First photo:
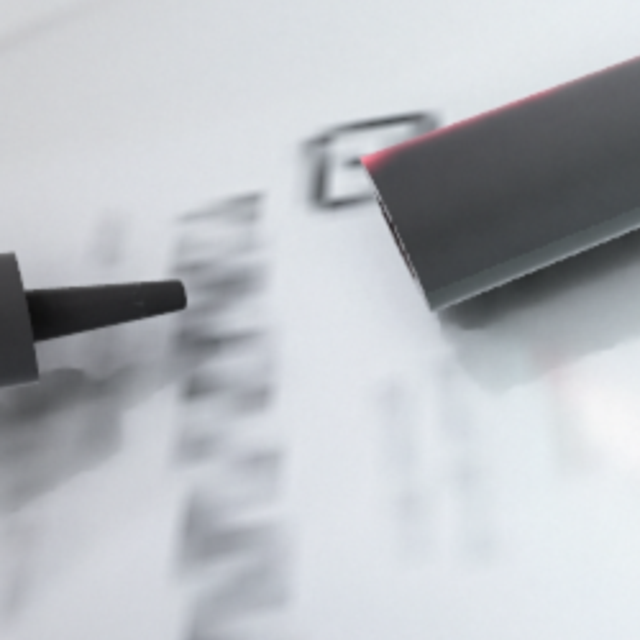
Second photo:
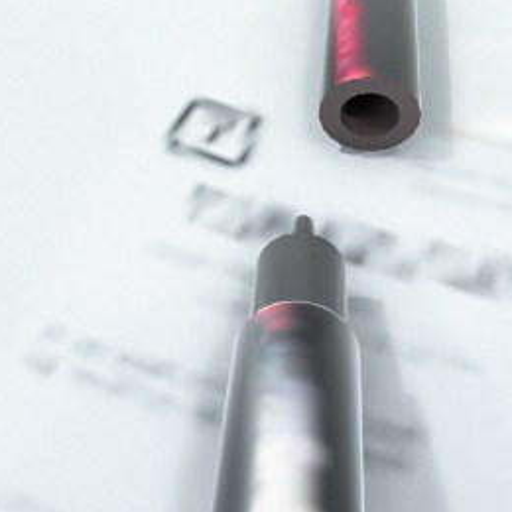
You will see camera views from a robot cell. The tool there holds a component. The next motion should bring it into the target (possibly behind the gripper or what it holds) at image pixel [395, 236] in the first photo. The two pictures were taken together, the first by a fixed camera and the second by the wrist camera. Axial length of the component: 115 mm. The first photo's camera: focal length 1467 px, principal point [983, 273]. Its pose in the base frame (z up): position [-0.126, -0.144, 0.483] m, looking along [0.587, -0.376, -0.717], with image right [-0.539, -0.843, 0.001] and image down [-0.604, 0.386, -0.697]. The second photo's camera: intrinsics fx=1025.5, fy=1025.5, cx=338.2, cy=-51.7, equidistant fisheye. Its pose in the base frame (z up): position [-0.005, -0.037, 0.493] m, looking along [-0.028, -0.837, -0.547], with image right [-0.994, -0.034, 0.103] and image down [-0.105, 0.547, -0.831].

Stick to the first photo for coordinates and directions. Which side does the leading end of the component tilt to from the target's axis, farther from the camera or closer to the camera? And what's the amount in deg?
Farther, 12°
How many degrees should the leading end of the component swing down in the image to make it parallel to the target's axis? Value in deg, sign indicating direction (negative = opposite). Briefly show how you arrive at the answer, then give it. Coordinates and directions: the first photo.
Leading end at [184, 294]
10 mm back along its center line: [58, 312]
If it were straight, that would be at [68, 339]
The difference has a component of 28.1 px up in the image
At about 11.51 px/mm, that's 28.1 / 11.51 = 2.4 mm
Its tail end leans asin(2.4 / 10) = 14° that way, so its leading end points down in the image
Answer: -14
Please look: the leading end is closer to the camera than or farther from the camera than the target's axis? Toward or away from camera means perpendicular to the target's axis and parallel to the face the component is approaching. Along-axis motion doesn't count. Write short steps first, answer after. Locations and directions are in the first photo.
The first photo: leading end at [184, 294], target at [395, 236]
The second photo: leading end at [303, 222], target at [369, 115]
Let g be the gap along the axis, d the offset away from the first photo's camera, and s the offset downward in the first photo
s ≈ -2.0 mm
In the first photo it looks 18.8 mm out along the axis: 1.0 g + 0.04 d = 18.8
In the second photo it looks -8.9 mm across the axis (right is positive): -0.83 d + 0.56 s = -8.9
Solving: g = 18.4 mm, d = 9.4 mm
Answer: Farther
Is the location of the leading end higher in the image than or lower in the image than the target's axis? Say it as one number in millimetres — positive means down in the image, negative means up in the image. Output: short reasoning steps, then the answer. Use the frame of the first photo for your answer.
Leading end at [184, 294], target at [395, 236]
Gap along the axis ≈ 18.4 mm
Pushed straight in, it lands at [383, 217]
Its miss has a component of 21.6 px up in the image
Scale that way ≈ 10.83 px/mm
Offset = 21.6 / 10.83 = 2.0 mm
Answer: -2.0
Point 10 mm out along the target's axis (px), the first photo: [284, 279]
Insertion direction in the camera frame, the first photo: [0.84, -0.40, 0.37]
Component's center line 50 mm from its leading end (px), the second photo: [289, 475]
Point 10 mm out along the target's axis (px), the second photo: [368, 163]
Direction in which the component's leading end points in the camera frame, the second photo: [0.00, -0.27, 0.96]
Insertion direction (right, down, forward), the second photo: [0.04, -0.56, 0.83]
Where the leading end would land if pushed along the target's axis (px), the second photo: [311, 131]
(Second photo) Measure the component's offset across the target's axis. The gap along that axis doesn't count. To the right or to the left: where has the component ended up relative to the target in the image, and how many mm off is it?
To the left, 8.7 mm
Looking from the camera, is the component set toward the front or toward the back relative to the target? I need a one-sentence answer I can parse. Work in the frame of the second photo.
It is set toward the back.
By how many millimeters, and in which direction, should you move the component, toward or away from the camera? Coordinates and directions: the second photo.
3.9 mm toward the camera
